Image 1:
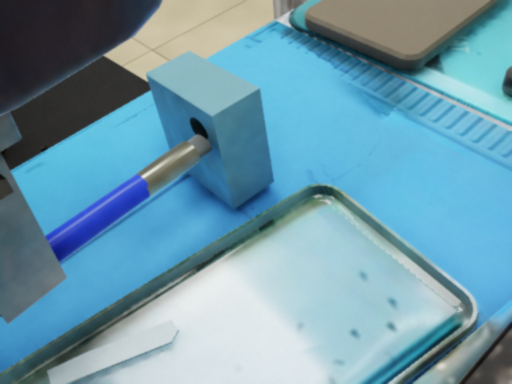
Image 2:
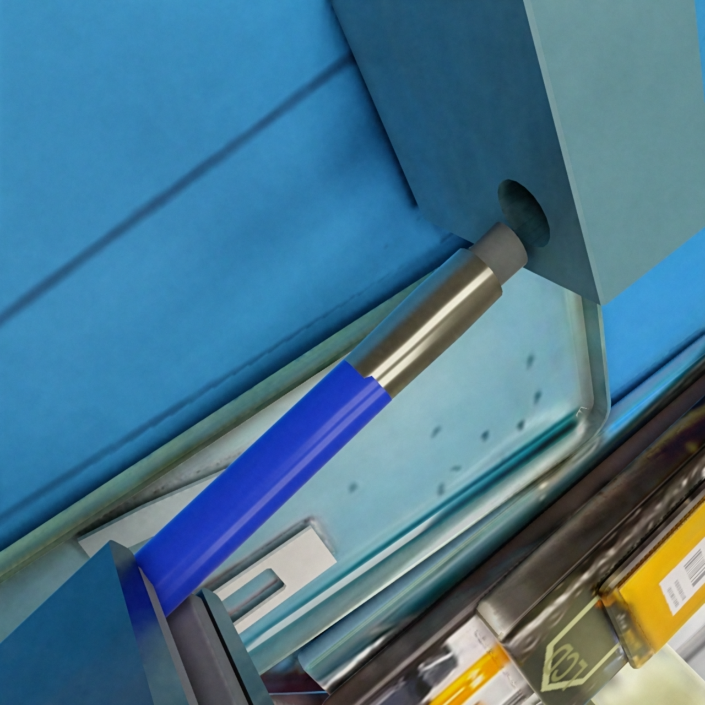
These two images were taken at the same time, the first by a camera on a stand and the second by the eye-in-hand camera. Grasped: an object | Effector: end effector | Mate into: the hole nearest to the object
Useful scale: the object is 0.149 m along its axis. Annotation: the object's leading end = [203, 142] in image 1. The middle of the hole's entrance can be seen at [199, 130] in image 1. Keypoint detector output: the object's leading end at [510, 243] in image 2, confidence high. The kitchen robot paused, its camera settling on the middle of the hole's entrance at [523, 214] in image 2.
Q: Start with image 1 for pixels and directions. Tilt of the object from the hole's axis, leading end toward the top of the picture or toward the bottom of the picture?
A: Up
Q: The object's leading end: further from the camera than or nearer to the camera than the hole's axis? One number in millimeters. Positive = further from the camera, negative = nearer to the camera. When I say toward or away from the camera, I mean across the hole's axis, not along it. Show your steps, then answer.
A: Image 1: leading end at [203, 142], hole at [199, 130]
Image 2: leading end at [510, 243], hole at [523, 214]
Let g be the gap along the axis, d the offset away from image 1's camera, and s the offset downward in image 1
s ≈ 4.5 mm
In image 1 it looks 0.9 mm out along the axis: 0.93 g + 0.37 d = 0.9
In image 2 it looks 2.3 mm across the axis (down is positive): -1.0 d + 0.05 s = 2.3
Solving: g = 1.8 mm, d = -2.1 mm
Answer: -2.1
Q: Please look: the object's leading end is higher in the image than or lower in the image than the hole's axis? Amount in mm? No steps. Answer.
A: Lower, 4.5 mm
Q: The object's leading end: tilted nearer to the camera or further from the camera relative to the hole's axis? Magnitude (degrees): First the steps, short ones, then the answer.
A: If it were straight, the object would be seen about 68° from end-on
It's seen about 62° from end-on
Its rear end leans 68 - 62 = 6° nearer to the camera, so its leading end points further from the camera
Answer: Further, 6 deg
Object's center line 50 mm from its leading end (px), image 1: [83, 227]
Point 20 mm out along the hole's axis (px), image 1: [151, 158]
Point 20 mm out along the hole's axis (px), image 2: [405, 302]
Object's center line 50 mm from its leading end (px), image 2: [244, 496]
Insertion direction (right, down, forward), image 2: [0.79, -0.59, 0.14]
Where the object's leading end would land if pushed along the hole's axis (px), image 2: [521, 236]
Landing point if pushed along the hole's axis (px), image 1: [207, 140]
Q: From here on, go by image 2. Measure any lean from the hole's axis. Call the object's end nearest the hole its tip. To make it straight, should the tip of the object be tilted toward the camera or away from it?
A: The tip should be tilted 3° away from the camera.
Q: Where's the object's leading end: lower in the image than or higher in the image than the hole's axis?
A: Lower
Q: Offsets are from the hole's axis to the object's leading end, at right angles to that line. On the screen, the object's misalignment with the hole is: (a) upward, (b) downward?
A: (b) downward
